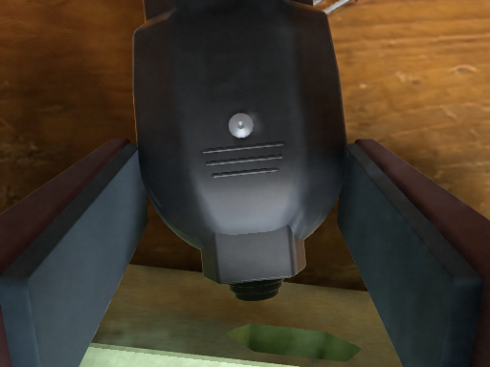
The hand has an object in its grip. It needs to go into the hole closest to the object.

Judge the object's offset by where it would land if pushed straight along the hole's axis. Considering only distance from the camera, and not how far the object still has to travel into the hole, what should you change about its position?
Move it closer to the camera

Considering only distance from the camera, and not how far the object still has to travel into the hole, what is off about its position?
It is too far from the camera

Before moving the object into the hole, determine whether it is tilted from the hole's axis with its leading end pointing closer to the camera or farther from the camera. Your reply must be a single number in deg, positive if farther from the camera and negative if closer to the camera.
7

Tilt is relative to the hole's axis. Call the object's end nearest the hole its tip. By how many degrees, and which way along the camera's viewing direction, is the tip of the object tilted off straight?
7° away from the camera

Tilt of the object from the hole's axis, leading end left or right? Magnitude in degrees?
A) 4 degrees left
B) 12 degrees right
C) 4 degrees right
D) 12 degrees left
B

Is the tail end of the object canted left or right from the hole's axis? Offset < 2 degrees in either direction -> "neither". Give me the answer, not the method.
Left
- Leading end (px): (257, 294)
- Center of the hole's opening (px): (293, 340)
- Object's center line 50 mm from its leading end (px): (234, 65)
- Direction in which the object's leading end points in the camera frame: [0.10, 0.99, 0.05]
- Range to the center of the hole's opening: 9.8 cm
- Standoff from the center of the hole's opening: 6 mm
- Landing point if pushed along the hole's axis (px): (253, 322)
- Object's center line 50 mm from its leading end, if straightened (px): (282, 71)
